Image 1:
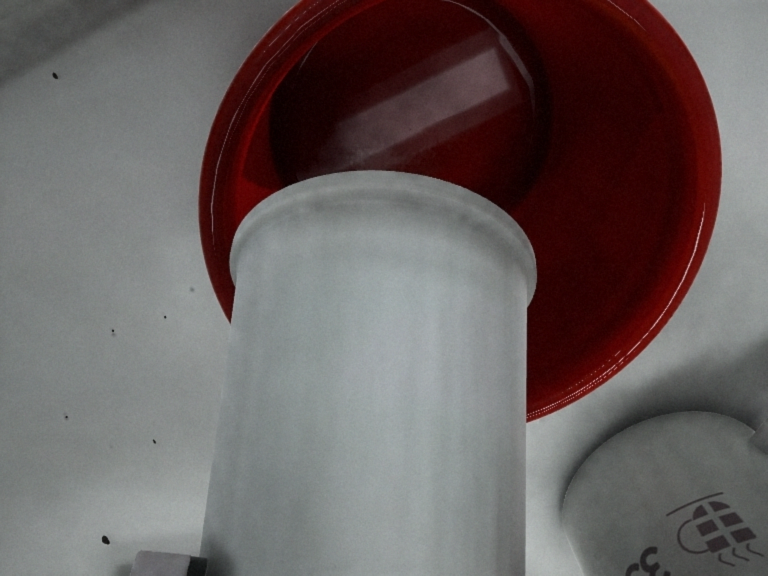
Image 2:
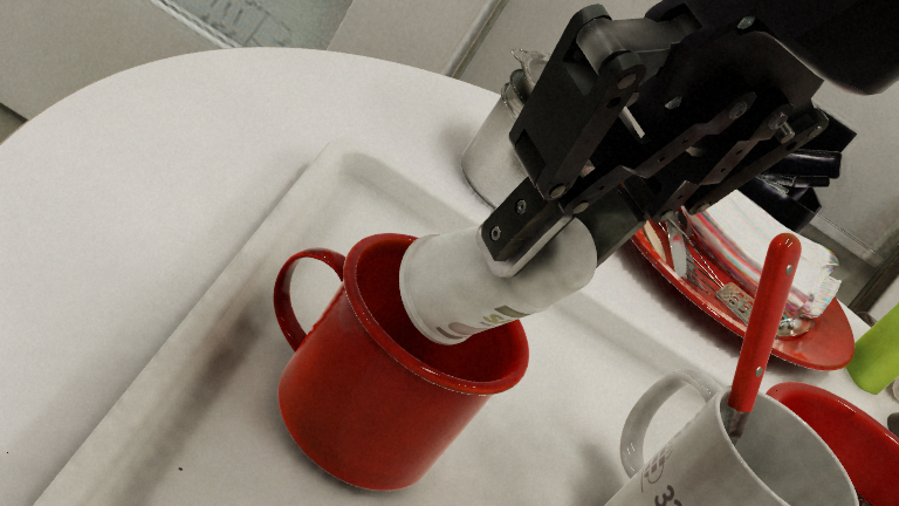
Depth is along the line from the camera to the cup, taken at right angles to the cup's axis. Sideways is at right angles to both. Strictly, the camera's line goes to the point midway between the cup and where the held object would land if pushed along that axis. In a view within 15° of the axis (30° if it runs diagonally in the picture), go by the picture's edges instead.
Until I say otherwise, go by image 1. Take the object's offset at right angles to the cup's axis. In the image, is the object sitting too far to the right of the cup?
No
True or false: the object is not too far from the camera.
True
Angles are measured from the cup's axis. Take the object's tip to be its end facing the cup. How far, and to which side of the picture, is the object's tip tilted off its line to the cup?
17° to the right
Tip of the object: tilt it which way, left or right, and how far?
17° to the left
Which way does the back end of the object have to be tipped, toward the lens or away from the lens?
Toward the lens
